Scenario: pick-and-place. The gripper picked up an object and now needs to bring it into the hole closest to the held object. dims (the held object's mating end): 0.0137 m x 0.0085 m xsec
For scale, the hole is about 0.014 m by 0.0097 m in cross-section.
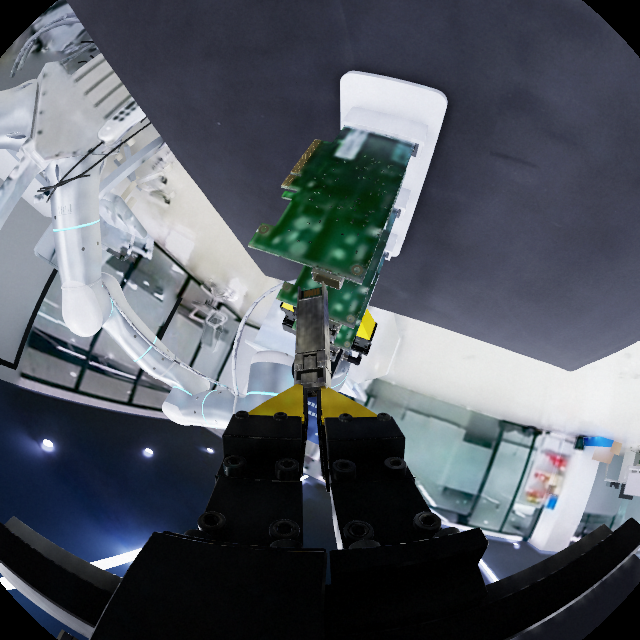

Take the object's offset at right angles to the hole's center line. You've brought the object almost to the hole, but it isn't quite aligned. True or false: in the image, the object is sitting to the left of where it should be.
True

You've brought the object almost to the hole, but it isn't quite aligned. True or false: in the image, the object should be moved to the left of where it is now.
False

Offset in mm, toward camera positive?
-5 mm

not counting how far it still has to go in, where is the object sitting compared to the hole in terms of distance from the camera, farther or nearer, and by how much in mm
farther, 5 mm

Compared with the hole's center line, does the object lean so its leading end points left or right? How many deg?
Left, 19°

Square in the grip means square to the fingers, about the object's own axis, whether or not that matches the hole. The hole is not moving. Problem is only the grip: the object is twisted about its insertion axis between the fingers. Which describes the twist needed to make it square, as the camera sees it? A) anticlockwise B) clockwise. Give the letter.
B

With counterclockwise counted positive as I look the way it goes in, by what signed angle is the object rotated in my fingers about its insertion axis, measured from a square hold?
19°

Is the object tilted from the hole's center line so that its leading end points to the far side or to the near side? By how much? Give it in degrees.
Far side, 24°

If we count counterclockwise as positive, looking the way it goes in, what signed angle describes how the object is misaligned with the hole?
15°

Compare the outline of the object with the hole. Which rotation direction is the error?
Counterclockwise

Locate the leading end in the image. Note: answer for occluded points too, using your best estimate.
(312, 287)

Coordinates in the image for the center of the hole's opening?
(326, 280)

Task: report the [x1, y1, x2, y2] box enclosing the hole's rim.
[312, 271, 339, 289]

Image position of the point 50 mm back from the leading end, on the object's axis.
(312, 378)

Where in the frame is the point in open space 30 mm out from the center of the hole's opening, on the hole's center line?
(301, 334)

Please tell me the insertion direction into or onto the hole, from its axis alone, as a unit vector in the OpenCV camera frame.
[0.39, -0.88, 0.26]

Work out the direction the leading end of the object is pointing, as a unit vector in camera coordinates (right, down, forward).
[-0.01, -0.81, 0.58]

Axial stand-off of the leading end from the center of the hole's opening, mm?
4 mm

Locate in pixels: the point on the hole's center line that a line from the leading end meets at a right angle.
(322, 288)

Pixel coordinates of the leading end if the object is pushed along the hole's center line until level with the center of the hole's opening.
(316, 280)

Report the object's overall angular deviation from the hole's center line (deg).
30°
